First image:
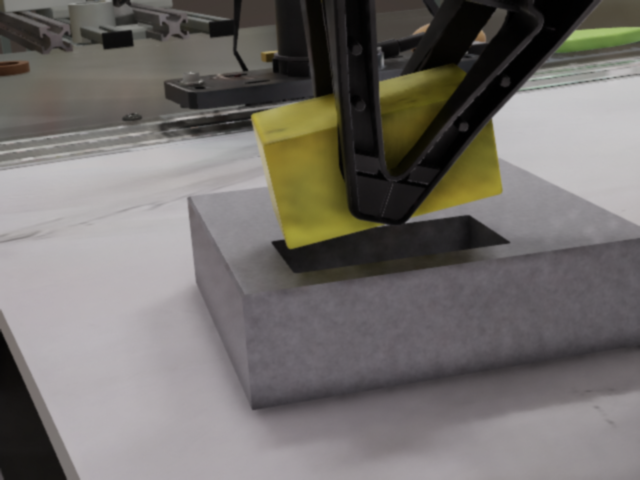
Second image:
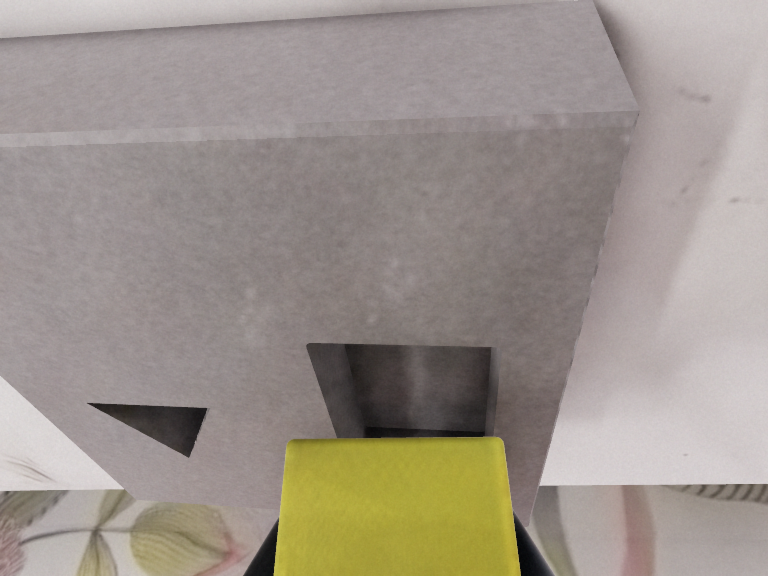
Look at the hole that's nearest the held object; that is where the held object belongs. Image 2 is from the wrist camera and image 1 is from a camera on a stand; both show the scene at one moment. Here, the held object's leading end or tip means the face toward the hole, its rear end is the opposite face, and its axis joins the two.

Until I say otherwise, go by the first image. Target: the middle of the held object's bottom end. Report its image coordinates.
[384, 203]
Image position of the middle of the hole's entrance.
[387, 242]
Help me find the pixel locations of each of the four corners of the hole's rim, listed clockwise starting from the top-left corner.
[270, 241], [469, 214], [511, 243], [294, 273]
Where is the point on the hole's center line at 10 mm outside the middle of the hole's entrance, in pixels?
[386, 206]
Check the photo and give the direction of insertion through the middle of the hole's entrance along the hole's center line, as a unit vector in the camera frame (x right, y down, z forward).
[0.07, 0.96, 0.29]
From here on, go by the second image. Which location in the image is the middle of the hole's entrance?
[412, 436]
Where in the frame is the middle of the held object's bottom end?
[395, 487]
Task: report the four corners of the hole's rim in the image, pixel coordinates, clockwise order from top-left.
[304, 342], [502, 347], [486, 501], [355, 492]
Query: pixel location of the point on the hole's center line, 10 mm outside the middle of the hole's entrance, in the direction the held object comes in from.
[408, 487]
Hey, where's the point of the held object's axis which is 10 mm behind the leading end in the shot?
[396, 548]
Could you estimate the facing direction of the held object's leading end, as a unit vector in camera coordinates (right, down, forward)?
[0.00, -0.83, 0.55]
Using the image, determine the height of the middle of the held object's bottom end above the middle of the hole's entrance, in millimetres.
10.3
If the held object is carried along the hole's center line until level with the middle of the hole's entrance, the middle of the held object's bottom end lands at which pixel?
[399, 435]
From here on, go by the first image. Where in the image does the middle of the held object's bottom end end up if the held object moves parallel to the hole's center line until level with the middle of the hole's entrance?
[386, 239]
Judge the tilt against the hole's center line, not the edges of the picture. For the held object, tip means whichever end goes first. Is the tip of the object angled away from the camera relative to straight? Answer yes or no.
yes
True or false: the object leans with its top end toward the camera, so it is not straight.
True
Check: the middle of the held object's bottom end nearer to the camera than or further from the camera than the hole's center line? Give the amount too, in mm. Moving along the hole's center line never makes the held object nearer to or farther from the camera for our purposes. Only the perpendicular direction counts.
2.4 mm further
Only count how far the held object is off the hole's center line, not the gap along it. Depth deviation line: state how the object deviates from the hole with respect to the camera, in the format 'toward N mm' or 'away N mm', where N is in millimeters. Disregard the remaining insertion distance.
away 2.4 mm
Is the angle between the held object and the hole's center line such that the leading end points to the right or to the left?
right
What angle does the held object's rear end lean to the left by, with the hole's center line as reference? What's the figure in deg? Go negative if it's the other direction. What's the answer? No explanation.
8
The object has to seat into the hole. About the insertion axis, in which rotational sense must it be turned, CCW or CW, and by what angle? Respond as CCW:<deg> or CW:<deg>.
CCW:5
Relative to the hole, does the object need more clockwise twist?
No.
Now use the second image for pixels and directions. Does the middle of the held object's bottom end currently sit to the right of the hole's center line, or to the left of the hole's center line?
left
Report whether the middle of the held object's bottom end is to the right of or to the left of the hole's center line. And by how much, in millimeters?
2.4 mm left
